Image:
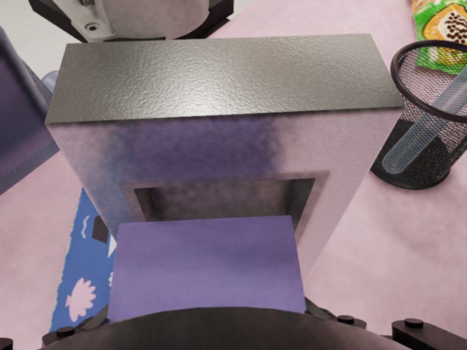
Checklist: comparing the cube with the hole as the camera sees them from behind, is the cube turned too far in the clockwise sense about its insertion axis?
Yes
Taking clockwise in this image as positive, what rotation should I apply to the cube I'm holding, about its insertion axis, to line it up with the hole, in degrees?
-2°
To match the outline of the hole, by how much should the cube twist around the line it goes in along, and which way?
Anticlockwise, 2°.
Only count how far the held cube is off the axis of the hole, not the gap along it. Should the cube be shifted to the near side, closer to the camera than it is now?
Yes
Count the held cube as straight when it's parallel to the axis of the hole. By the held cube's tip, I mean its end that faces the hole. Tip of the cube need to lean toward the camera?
No
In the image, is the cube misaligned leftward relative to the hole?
Yes
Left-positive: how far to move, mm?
-9.7 mm
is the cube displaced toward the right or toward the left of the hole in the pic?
toward the left
